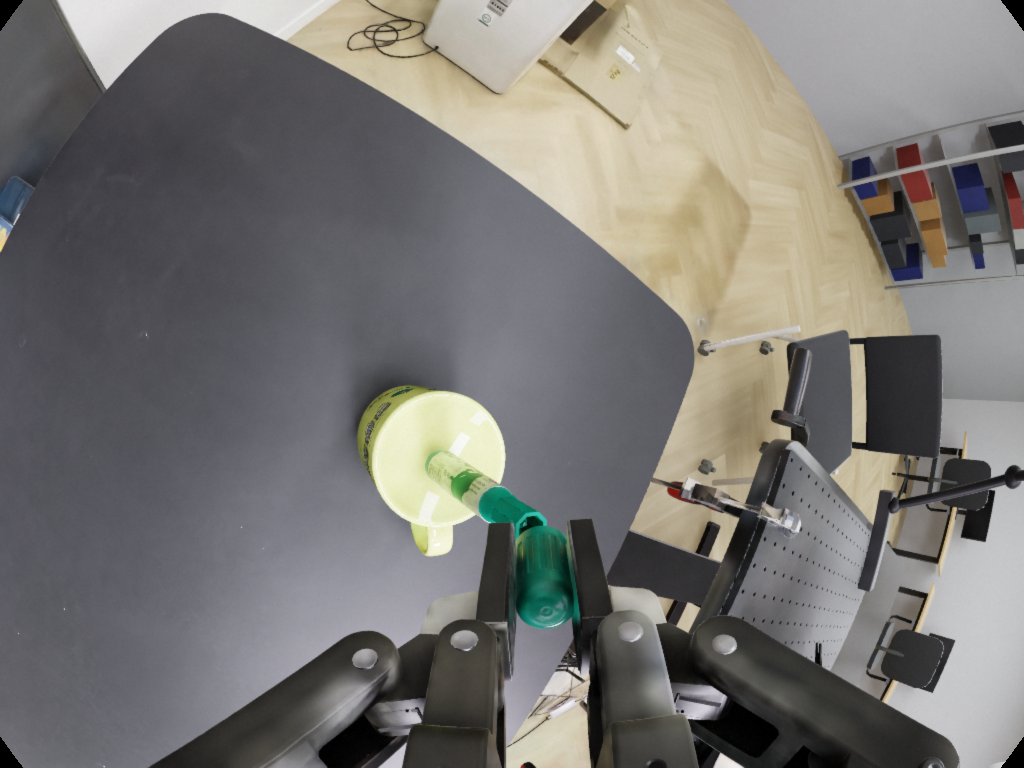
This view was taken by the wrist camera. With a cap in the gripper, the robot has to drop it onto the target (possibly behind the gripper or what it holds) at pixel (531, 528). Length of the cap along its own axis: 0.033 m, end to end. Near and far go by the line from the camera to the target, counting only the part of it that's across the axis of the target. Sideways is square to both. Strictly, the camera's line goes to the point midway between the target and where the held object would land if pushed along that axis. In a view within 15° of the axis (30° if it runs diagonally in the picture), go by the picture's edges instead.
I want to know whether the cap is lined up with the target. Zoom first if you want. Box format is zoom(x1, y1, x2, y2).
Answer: zoom(470, 440, 690, 660)
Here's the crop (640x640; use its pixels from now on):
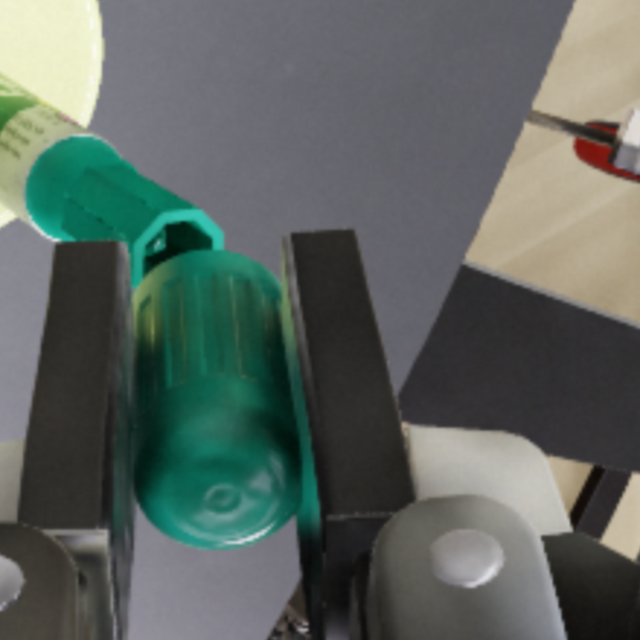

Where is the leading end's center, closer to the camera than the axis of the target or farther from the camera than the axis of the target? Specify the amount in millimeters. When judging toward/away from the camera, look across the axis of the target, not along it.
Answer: 4.6 mm closer

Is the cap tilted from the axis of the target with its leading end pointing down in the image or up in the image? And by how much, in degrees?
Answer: 20° up

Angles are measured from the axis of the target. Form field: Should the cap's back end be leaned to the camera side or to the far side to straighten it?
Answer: The back end should be leaned 19° to the far side.

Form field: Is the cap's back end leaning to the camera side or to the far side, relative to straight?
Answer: The back end leans 19° to the camera side.
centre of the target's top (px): (178, 257)
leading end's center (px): (209, 320)
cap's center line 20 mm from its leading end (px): (217, 415)
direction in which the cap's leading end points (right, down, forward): [0.03, -0.08, 1.00]
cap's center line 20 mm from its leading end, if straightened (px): (313, 392)
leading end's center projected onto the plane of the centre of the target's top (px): (133, 265)
